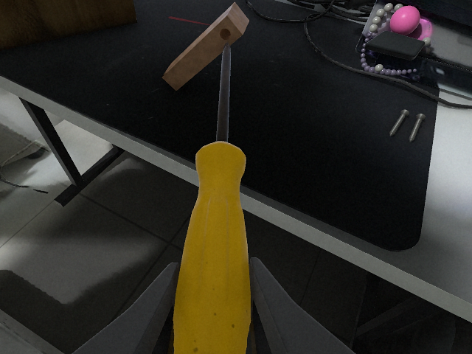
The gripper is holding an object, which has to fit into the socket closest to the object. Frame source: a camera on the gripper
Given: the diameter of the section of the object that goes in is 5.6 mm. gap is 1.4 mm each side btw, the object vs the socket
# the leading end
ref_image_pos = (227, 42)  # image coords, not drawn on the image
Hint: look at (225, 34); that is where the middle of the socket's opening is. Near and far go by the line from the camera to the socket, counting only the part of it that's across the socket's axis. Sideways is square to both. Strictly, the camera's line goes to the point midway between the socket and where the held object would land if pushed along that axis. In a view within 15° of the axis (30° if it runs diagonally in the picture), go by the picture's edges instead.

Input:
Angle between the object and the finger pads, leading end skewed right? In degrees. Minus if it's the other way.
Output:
+1.7
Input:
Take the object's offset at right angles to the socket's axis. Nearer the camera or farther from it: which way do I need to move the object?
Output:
Nearer the camera.
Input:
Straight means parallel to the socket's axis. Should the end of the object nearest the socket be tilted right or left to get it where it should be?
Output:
right
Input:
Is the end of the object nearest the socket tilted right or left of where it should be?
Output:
left
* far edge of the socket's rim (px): (222, 38)
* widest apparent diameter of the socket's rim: 12 px
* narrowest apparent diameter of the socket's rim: 10 px
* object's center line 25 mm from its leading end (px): (226, 61)
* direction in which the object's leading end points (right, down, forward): [0.01, -0.79, 0.61]
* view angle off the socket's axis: 28.7°
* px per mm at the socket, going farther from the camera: 1.3
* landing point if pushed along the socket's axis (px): (229, 39)
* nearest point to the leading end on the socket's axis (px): (223, 37)
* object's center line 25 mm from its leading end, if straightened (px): (218, 60)
